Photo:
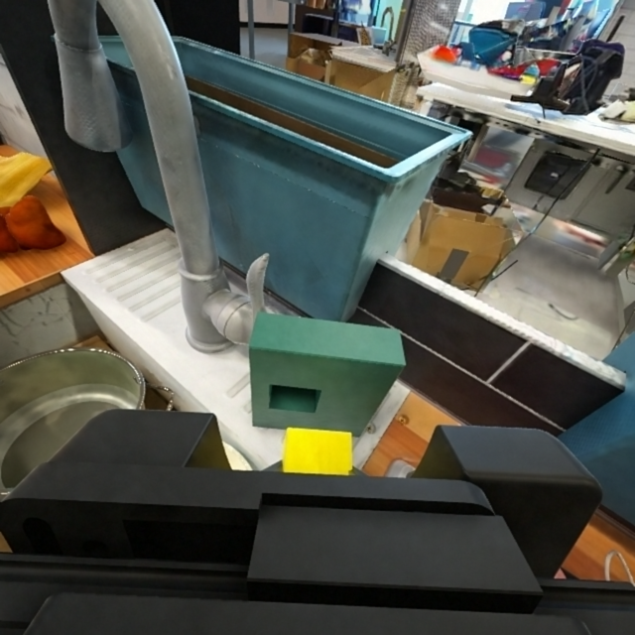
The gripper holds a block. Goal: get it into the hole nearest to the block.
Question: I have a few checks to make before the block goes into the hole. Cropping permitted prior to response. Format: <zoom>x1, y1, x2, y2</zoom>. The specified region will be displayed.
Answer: <zoom>240, 290, 420, 470</zoom>
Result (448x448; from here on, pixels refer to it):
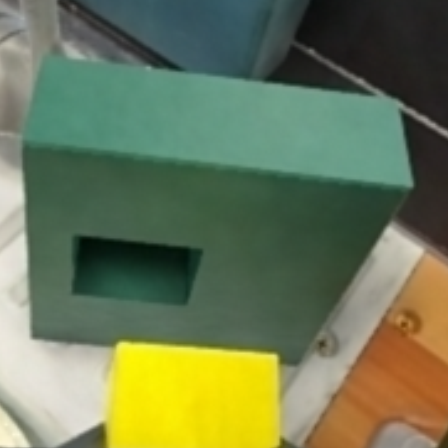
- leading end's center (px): [187, 366]
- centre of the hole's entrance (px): [133, 272]
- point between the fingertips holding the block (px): [179, 445]
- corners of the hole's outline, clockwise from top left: [72, 234], [204, 249], [186, 306], [70, 294]
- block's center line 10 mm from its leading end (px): [184, 421]
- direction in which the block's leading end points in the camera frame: [0.04, -0.82, 0.57]
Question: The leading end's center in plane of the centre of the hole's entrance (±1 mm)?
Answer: no
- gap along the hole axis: 29.7 mm
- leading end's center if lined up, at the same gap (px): [119, 398]
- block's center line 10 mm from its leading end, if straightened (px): [184, 419]
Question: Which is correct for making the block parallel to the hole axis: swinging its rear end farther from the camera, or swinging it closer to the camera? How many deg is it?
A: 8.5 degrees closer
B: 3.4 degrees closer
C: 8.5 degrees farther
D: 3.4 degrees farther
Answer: A
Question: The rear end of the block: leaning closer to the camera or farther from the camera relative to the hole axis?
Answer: farther
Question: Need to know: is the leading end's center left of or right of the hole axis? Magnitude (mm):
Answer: right, 13.2 mm
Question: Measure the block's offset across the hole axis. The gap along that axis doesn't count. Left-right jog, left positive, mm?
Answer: 13.2 mm
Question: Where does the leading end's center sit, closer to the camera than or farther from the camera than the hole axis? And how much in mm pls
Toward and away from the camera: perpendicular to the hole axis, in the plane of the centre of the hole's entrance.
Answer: closer, 20.6 mm
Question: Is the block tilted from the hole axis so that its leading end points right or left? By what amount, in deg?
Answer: left, 1.0 degrees
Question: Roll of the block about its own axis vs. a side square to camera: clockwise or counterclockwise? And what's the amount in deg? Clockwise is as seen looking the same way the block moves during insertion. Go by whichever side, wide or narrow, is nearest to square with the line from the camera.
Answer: clockwise, 7.8 degrees
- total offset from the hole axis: 24.5 mm
